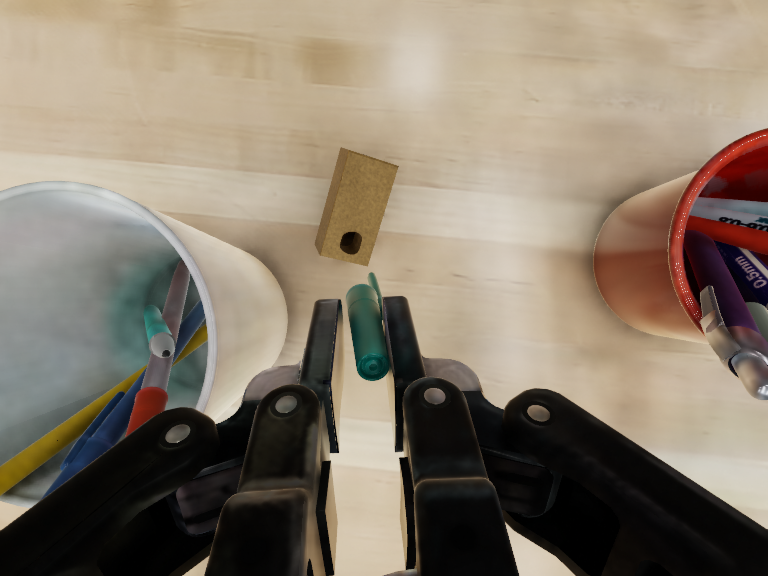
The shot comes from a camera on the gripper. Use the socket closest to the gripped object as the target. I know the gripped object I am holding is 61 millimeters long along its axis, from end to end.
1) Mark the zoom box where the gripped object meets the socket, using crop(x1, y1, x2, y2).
crop(320, 220, 430, 330)
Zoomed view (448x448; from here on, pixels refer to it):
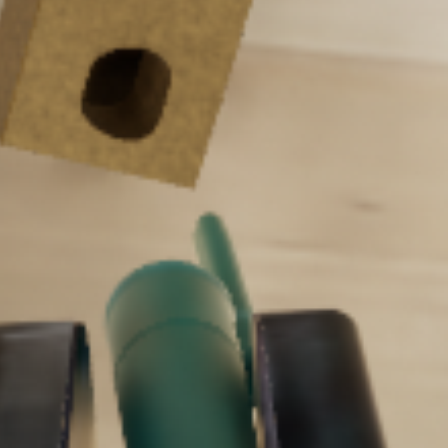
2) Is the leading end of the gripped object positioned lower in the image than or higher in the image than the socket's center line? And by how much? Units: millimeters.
Lower, 3.6 mm
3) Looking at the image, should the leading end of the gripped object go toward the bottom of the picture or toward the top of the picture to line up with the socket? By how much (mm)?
Up, 3.6 mm
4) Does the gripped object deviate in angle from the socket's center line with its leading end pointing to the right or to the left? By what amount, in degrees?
Right, 9°
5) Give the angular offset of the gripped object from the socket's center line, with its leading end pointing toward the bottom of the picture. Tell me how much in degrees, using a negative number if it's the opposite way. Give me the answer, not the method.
-2
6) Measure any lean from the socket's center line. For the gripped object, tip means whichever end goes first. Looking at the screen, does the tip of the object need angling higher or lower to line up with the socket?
Lower
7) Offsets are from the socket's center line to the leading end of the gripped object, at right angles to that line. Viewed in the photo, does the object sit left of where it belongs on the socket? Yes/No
No
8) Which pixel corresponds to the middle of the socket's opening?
(125, 93)
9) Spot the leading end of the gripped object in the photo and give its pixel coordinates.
(207, 227)
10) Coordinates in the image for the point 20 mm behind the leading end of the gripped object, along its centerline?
(227, 319)
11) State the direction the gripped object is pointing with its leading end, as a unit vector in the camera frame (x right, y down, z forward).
[-0.10, -0.38, 0.92]
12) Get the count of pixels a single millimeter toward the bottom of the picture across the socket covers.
9.4
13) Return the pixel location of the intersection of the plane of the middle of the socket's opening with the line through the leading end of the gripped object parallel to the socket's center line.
(134, 126)
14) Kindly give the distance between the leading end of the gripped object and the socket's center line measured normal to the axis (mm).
3.7 mm
